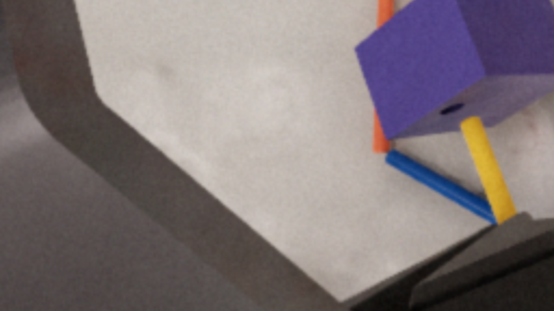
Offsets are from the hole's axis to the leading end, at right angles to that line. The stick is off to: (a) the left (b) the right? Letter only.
b
